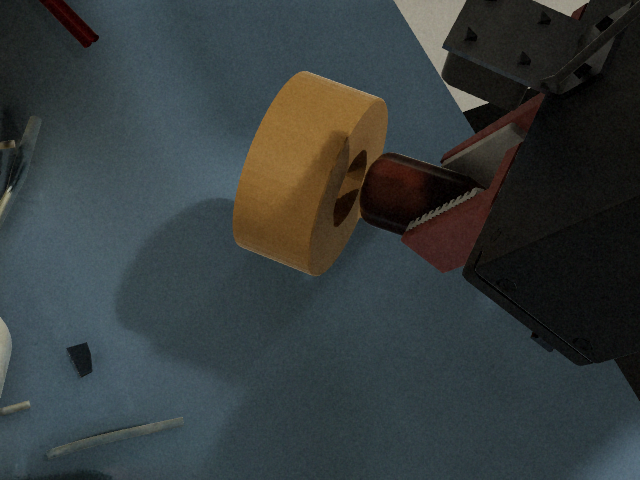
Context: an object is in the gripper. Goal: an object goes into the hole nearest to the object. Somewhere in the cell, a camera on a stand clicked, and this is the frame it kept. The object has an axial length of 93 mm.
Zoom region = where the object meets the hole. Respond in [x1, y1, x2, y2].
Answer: [280, 100, 480, 300]
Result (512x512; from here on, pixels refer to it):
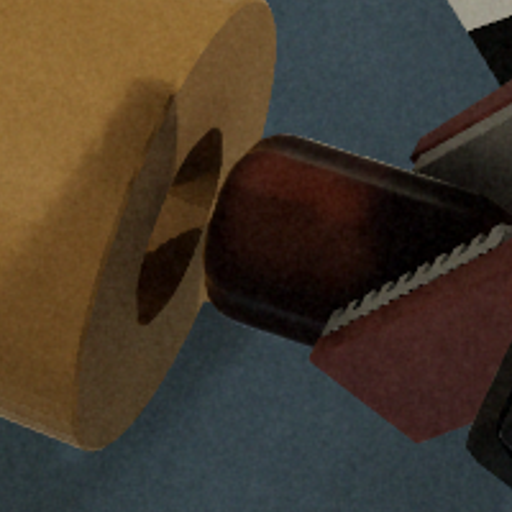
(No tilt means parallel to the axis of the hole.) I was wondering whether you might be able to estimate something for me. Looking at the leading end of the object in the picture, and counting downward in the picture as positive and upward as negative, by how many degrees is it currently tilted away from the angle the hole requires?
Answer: +2°
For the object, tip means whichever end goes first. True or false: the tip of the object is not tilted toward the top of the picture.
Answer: True
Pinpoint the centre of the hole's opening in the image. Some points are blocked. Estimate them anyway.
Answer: (180, 226)
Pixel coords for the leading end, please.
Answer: (227, 216)
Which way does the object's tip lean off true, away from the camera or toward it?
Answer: Away
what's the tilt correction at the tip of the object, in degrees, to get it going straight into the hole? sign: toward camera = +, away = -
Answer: +4°
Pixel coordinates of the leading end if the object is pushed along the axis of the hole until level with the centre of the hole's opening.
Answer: (182, 199)
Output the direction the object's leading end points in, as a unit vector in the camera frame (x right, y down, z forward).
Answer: [-0.90, -0.31, 0.30]
